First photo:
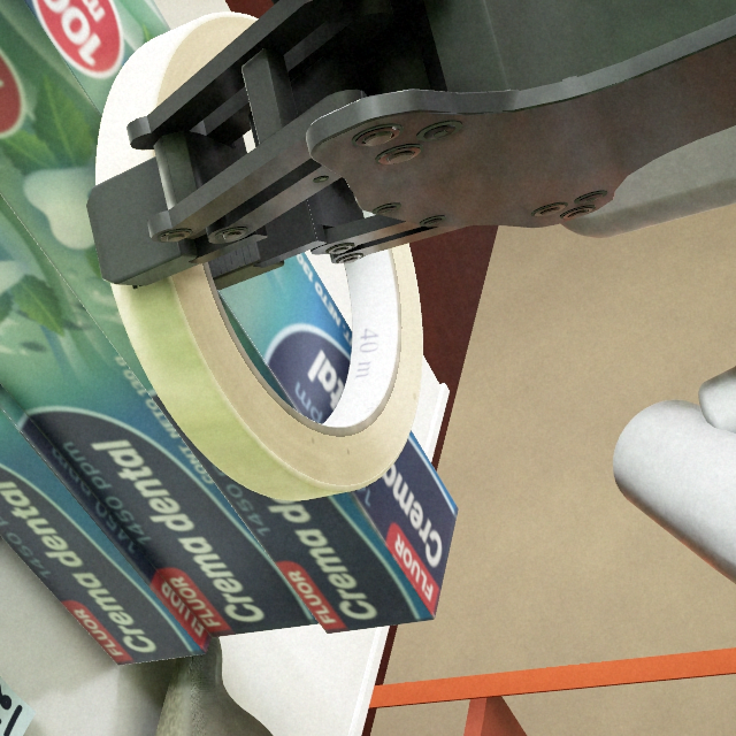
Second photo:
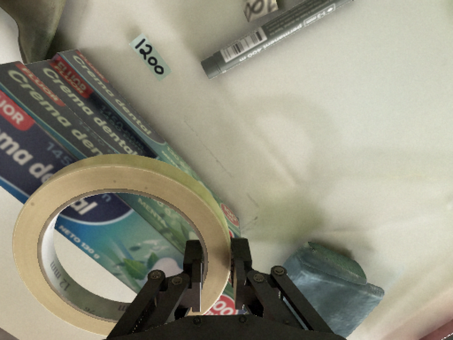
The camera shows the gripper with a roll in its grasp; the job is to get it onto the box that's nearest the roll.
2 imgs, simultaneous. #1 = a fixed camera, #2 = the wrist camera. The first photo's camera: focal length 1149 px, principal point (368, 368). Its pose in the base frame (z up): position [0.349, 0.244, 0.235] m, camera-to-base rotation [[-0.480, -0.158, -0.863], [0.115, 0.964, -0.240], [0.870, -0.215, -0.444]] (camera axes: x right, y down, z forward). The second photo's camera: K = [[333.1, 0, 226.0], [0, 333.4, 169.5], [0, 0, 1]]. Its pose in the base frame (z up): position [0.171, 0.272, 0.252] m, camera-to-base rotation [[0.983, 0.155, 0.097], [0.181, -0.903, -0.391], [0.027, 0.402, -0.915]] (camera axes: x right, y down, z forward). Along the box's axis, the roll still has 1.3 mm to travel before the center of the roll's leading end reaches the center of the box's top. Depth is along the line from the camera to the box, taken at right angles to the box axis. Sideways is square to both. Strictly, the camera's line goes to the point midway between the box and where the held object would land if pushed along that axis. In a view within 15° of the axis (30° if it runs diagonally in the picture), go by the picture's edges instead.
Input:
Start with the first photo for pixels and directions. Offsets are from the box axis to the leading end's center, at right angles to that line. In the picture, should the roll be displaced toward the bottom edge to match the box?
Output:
Yes
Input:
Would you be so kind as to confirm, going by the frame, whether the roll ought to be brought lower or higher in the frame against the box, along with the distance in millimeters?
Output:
Lower, 9.5 mm
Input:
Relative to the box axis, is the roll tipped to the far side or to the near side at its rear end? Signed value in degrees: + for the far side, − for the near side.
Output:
-1
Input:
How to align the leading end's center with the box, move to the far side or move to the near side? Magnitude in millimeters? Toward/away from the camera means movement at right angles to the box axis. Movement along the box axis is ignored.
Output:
far side, 8.4 mm
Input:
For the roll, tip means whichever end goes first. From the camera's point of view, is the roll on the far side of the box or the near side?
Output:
The near side
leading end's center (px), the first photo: (260, 265)
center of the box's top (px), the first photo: (285, 302)
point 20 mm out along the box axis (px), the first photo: (361, 280)
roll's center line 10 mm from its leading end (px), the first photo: (297, 253)
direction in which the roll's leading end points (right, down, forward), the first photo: [-0.86, 0.22, 0.46]
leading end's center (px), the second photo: (130, 246)
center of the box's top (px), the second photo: (109, 233)
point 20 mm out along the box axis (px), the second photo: (97, 258)
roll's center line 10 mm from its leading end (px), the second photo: (126, 259)
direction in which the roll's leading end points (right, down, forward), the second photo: [-0.05, -0.40, 0.91]
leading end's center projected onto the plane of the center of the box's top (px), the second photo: (131, 245)
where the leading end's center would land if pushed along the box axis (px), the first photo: (255, 266)
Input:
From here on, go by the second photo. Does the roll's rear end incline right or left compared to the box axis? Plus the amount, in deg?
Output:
right, 1 degree
